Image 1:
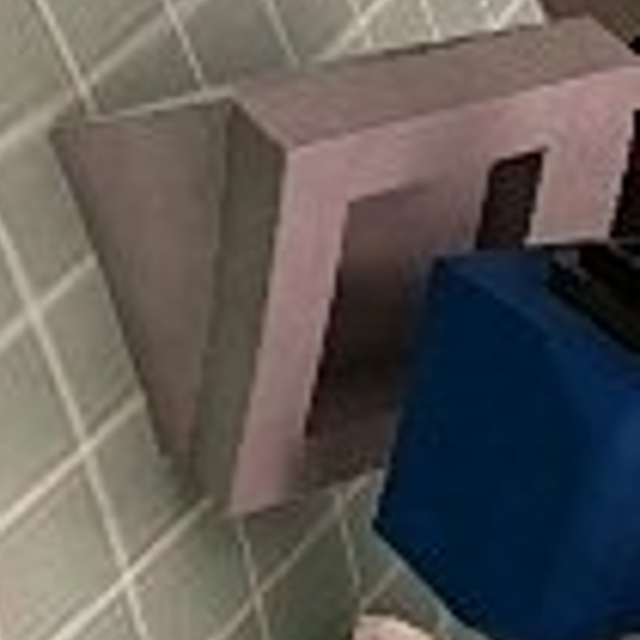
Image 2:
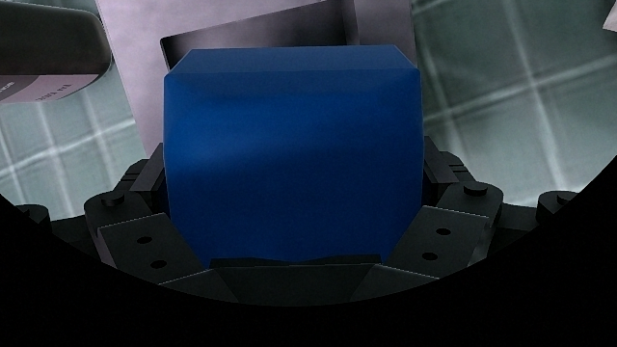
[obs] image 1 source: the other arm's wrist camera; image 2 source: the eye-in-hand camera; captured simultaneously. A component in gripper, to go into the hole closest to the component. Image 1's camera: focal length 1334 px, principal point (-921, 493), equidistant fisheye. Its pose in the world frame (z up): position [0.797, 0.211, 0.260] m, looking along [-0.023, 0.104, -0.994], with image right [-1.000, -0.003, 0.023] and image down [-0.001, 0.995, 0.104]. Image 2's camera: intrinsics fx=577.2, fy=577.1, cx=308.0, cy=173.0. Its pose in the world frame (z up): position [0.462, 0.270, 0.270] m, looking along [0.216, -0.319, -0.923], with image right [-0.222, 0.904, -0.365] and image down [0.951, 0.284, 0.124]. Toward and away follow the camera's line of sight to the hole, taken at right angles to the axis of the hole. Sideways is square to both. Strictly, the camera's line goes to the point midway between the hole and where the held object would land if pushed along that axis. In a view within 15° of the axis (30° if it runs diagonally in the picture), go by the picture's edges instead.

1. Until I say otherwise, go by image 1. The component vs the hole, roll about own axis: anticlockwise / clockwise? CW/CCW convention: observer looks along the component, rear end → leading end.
Clockwise

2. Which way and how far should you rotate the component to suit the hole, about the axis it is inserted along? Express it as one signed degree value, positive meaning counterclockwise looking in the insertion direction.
+9.6°

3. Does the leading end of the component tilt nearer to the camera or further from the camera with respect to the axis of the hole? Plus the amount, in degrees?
Further, 5.5°

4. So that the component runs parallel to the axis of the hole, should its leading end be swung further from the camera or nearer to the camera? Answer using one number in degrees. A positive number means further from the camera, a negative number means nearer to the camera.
-5.5

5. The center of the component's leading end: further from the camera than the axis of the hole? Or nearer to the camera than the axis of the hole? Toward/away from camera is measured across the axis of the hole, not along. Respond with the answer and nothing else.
Nearer

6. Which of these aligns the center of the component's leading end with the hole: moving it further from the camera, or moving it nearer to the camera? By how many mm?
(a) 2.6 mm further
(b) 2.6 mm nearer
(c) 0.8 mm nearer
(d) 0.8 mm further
a

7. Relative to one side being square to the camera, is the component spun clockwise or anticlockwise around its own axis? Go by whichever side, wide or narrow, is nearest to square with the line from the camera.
Anticlockwise
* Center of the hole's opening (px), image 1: (428, 297)
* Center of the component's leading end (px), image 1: (492, 384)
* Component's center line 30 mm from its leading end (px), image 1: (577, 455)
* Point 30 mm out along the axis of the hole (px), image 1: (498, 382)
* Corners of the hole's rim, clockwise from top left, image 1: (347, 200), (547, 146), (489, 378), (300, 440)
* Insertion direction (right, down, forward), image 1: [0.11, -0.68, 0.72]
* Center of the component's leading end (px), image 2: (295, 146)
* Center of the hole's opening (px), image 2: (278, 109)
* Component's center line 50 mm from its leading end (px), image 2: (296, 214)
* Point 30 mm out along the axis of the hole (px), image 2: (295, 136)
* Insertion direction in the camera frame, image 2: [-0.23, -0.39, 0.89]
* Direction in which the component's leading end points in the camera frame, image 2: [-0.02, -0.37, 0.93]
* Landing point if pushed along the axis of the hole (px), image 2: (277, 117)
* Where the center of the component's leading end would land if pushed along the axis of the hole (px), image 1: (420, 298)
